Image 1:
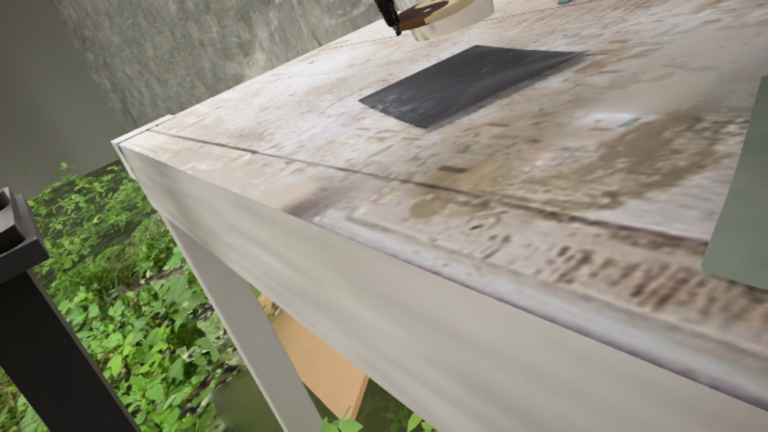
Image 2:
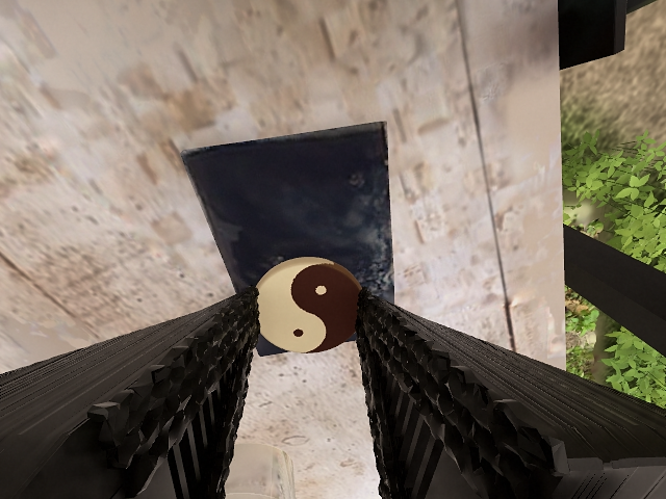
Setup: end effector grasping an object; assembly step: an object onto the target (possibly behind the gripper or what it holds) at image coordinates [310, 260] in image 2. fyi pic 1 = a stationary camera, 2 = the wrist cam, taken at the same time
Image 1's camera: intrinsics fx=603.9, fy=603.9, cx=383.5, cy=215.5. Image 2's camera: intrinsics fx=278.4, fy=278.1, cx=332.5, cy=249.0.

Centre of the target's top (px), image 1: (455, 81)
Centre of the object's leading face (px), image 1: (433, 13)
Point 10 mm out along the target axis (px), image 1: (449, 61)
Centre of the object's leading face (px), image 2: (309, 305)
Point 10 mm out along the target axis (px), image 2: (309, 272)
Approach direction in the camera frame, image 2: [-0.06, -0.47, 0.88]
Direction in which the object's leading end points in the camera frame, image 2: [-0.08, -0.40, 0.91]
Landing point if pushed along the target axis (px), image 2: (310, 259)
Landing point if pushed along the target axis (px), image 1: (456, 81)
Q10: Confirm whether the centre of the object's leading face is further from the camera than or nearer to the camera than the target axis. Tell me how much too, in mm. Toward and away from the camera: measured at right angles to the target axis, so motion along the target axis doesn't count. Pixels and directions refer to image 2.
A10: Nearer, 0.6 mm
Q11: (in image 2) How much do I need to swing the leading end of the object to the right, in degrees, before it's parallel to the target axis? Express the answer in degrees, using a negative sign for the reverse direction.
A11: +1
